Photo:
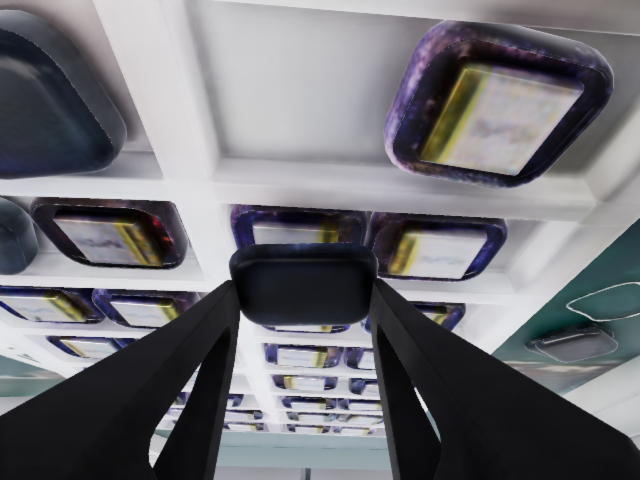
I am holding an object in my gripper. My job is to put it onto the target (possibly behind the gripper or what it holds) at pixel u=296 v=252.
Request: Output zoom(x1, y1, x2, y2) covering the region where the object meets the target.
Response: zoom(200, 110, 430, 340)
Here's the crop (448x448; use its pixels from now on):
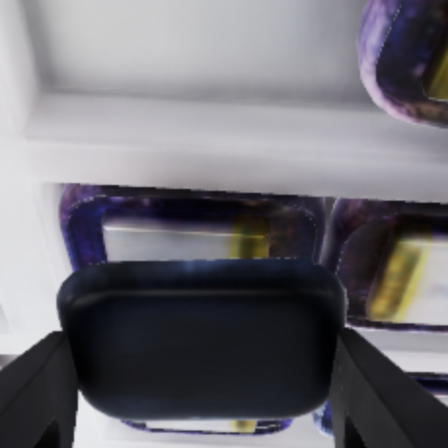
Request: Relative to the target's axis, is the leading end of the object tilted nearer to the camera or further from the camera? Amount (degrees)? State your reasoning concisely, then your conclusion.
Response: If it were straight, the object would be seen about 60° from end-on
It's seen about 49° from end-on
Its back end leans 60 - 49 = 11° nearer to the camera, so its leading end points further from the camera
So: further, 11 degrees
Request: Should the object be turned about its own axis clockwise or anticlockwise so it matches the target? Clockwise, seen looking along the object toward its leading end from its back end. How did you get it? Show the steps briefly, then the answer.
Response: Across its leading end, its midline runs from (67, 346) to (343, 341)
Matched to the target, that would run from (66, 340) to (342, 346)
So it's rolled about 4° anticlockwise
So: clockwise
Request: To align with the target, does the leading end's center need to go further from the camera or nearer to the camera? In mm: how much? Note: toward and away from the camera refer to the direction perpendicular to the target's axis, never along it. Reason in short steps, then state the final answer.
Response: Leading end at (204, 343), target at (187, 277)
Gap along the axis ≈ 15.7 mm
Pushed straight on, it lands at (209, 268)
Its miss has a component of 10.1 px nearer to the camera
Scale that way ≈ 3.22 px/mm
Offset = 10.1 / 3.22 = 3.1 mm
So: further, 3.1 mm
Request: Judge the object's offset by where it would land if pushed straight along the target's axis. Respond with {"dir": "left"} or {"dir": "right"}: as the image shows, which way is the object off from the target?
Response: {"dir": "right"}
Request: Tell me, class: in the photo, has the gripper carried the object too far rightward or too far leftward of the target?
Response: It has carried it too far rightward.
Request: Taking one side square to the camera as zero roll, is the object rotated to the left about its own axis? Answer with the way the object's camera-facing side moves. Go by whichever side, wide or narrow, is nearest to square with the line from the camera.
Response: yes
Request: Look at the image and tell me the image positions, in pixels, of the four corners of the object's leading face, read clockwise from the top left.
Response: (43, 261), (352, 255), (335, 410), (86, 414)
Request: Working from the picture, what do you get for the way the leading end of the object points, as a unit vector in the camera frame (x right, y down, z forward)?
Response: [0.00, -0.66, 0.75]
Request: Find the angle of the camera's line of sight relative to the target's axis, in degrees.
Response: 54 degrees
